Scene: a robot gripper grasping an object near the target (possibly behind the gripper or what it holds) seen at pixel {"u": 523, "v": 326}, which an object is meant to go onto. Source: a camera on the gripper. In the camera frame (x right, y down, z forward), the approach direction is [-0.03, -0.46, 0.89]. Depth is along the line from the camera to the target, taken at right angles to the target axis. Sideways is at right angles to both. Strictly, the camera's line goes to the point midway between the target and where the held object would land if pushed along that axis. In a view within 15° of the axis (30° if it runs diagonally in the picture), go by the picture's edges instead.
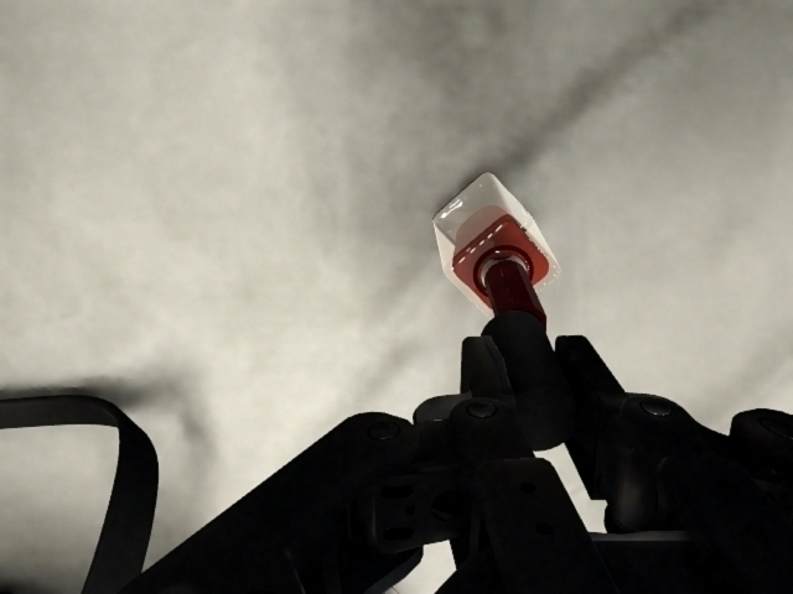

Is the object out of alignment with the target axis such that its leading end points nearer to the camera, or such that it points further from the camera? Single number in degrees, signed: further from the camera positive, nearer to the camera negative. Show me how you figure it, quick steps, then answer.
Leading end at (512, 339)
30 mm back along its center line: (535, 408)
If it were straight, that would be at (536, 410)
The difference has a component of 1.9 px nearer to the camera
At about 3.67 px/mm, that's 1.9 / 3.67 = 0.5 mm
Its back end leans asin(0.5 / 30) = 1° that way, so its leading end points further from the camera
Answer: 1

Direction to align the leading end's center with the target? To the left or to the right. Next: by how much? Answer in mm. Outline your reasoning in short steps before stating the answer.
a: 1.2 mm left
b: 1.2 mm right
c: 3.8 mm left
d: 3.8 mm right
Leading end at (512, 339), target at (523, 326)
Gap along the axis ≈ 4.3 mm
Pushed straight on, it lands at (509, 330)
Its miss has a component of 14.8 px to the left
Scale that way ≈ 3.88 px/mm
Offset = 14.8 / 3.88 = 3.8 mm
Answer: d

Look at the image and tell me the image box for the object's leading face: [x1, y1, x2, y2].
[479, 310, 545, 367]

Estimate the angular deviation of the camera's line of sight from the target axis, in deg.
32°

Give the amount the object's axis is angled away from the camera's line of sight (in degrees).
32°

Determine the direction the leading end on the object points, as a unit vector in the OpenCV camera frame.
[-0.02, -0.45, 0.89]

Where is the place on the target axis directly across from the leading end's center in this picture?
(526, 334)
